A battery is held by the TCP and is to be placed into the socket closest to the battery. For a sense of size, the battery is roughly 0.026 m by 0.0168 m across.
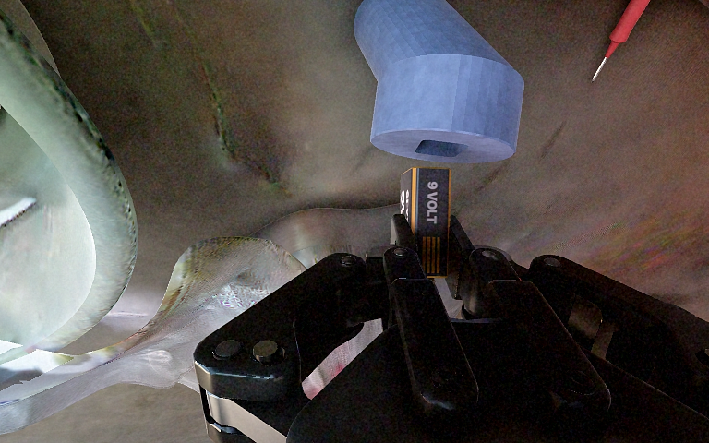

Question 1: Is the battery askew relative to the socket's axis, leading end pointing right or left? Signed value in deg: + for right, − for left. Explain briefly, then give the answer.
Leading end at [424, 171]
30 mm back along its center line: [422, 239]
If it were straight, that would be at [415, 238]
The difference has a component of 7.2 px right
At about 2.31 px/mm, that's 7.2 / 2.31 = 3.1 mm
Its back end leans asin(3.1 / 30) = 6° that way, so its leading end points left
=> -6

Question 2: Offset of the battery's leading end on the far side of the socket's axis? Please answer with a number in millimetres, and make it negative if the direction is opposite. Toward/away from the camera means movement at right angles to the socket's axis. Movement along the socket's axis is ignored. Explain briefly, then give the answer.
Leading end at [424, 171], socket at [439, 149]
Gap along the axis ≈ 9.4 mm
Pushed straight in, it lands at [427, 150]
Its miss has a component of 2.1 px away from the camera
Scale that way ≈ 0.5 px/mm
Offset = 2.1 / 0.5 = 4.2 mm
=> 4.2

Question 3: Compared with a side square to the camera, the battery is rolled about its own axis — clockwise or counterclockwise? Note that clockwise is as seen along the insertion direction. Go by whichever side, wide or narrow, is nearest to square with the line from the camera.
Clockwise

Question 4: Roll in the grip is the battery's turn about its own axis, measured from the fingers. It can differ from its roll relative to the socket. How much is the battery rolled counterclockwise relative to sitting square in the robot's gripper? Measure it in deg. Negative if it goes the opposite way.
-5

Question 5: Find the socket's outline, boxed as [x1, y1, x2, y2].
[413, 139, 470, 157]

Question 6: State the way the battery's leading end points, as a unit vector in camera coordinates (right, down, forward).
[0.03, -1.00, 0.01]

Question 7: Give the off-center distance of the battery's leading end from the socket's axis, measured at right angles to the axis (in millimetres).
6.7 mm
